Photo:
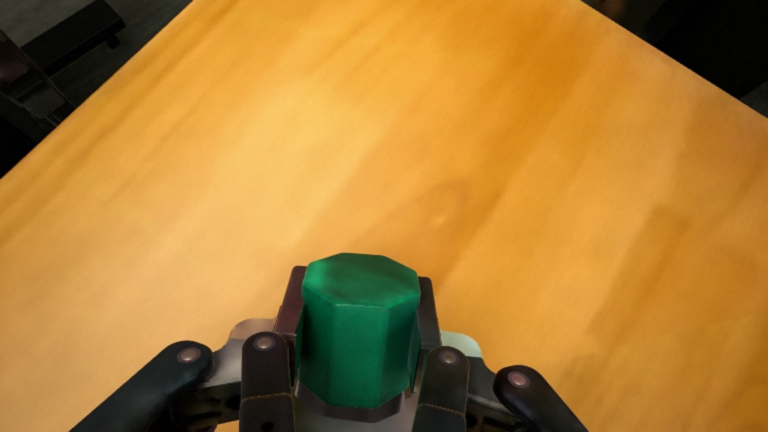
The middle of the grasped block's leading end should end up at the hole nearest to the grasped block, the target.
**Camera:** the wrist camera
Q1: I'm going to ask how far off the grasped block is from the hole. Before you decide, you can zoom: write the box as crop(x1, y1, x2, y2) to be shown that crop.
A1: crop(260, 152, 540, 432)
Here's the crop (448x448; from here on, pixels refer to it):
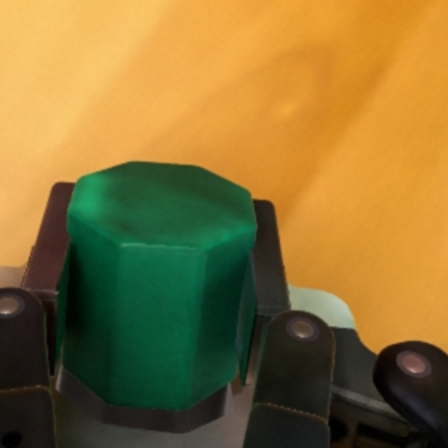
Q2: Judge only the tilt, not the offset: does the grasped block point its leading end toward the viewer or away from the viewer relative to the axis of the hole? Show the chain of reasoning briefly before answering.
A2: If it were straight, the grasped block would be seen about 64° from end-on
It's seen about 53° from end-on
Its tail end leans 64 - 53 = 11° toward the viewer, so its leading end points away from the viewer
Final answer: Away
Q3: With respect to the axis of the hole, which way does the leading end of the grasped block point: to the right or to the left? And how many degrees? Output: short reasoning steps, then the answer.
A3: Leading end at (150, 351)
30 mm back along its center line: (161, 231)
If it were straight, that would be at (170, 221)
The difference has a component of 7.6 px to the left
At about 4.71 px/mm, that's 7.6 / 4.71 = 1.6 mm
Its tail end leans asin(1.6 / 30) = 3° that way, so its leading end points to the right
Final answer: 3 degrees right
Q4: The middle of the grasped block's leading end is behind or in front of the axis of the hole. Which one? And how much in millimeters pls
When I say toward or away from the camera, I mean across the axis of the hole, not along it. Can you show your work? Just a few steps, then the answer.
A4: Leading end at (150, 351), hole at (146, 381)
Gap along the axis ≈ 7.1 mm
Pushed straight in, it lands at (145, 381)
Its miss has a component of 0.4 px away from the viewer
Scale that way ≈ 2.22 px/mm
Offset = 0.4 / 2.22 = 0.2 mm
Final answer: 0.2 mm behind
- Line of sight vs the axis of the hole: 62 degrees
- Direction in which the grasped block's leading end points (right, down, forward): [-0.09, 0.94, 0.34]
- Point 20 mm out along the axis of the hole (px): (159, 296)
